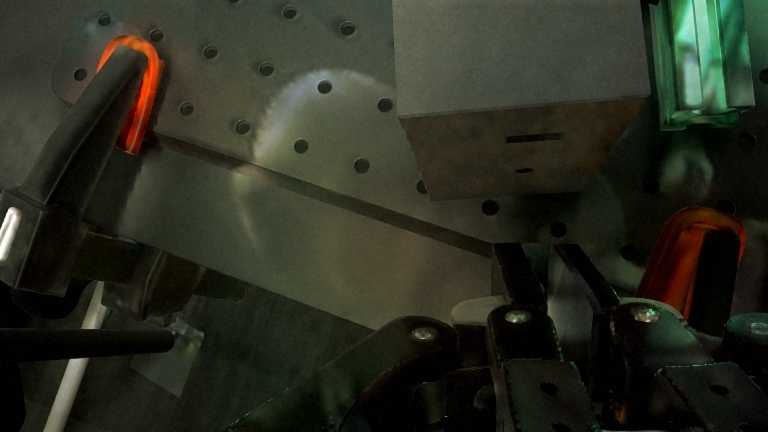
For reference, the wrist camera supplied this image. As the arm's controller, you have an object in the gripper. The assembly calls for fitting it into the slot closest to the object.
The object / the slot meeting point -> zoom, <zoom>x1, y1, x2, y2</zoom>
<zoom>390, 100, 610, 320</zoom>
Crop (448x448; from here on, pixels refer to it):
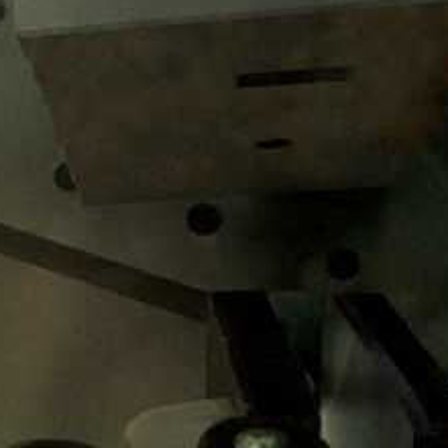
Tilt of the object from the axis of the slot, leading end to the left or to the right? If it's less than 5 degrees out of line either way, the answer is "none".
none
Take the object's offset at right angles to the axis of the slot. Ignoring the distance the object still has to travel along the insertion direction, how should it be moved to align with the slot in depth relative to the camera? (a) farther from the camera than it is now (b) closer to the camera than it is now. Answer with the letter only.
b
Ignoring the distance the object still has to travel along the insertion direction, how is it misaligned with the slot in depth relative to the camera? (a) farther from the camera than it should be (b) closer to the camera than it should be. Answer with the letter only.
a
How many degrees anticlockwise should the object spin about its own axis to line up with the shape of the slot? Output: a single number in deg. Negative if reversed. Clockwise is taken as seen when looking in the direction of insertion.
12
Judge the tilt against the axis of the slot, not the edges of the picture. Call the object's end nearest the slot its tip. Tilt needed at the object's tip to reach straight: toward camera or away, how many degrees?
Toward, 3°
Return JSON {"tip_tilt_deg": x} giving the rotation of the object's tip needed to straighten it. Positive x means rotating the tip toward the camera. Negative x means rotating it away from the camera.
{"tip_tilt_deg": 3}
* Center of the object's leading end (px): (281, 294)
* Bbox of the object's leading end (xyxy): [236, 290, 327, 298]
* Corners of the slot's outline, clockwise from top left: (239, 74), (350, 65), (344, 80), (237, 88)
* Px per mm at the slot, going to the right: 8.1
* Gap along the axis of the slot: 27 mm
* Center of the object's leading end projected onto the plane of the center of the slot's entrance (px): (265, 95)
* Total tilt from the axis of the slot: 3 degrees
